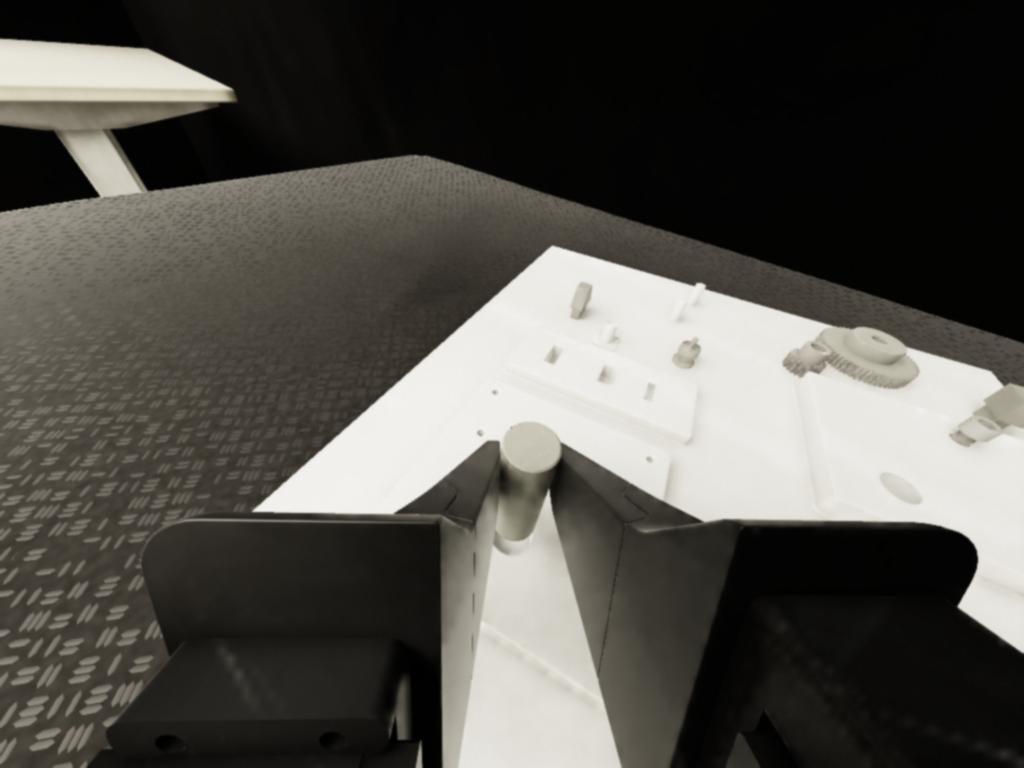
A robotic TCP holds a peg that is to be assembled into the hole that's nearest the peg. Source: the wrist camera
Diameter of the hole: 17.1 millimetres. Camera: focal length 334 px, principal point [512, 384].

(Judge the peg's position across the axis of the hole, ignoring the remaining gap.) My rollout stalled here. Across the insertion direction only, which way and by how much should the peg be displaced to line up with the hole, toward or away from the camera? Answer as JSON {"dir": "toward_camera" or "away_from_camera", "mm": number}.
{"dir": "away_from_camera", "mm": 2.1}
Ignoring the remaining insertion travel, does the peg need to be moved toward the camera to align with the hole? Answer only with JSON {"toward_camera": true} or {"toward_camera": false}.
{"toward_camera": false}
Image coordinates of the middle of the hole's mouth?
[511, 532]
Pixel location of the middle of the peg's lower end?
[514, 519]
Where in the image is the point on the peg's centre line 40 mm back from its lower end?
[527, 463]
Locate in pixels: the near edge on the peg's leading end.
[509, 541]
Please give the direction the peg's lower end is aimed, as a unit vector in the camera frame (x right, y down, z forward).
[-0.09, 0.69, 0.72]
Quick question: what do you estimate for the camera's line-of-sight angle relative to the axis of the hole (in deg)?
21.5°
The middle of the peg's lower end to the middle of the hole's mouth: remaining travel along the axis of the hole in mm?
18.3 mm
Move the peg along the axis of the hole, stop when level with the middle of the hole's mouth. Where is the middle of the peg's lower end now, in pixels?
[510, 538]
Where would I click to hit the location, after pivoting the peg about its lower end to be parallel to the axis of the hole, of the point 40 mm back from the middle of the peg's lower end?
[526, 461]
